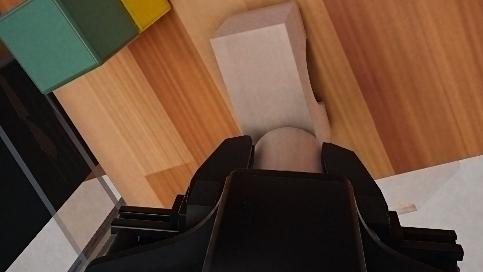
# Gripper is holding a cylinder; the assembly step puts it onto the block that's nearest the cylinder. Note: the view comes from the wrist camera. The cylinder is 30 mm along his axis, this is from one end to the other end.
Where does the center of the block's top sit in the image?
(269, 106)
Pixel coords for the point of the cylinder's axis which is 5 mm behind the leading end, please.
(288, 166)
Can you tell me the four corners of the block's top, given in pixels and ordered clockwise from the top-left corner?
(208, 39), (285, 22), (325, 168), (256, 176)
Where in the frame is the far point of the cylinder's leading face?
(278, 188)
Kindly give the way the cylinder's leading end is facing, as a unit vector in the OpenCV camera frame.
[0.07, -0.40, 0.92]
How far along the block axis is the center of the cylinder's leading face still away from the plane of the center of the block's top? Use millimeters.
4 mm
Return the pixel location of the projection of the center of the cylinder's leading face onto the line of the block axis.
(267, 111)
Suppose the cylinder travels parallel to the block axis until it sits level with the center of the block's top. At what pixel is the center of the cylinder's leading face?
(290, 153)
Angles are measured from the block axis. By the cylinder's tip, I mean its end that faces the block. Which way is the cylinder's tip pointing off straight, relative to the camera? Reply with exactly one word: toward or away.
away
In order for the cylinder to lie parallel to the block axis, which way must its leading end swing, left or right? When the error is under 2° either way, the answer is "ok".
right
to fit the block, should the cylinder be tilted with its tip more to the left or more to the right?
right
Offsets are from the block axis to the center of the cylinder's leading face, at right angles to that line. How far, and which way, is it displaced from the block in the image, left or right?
13 mm right
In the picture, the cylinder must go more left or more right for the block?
More left
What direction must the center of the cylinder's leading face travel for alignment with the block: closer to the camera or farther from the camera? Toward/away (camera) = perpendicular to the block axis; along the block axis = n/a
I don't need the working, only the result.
closer
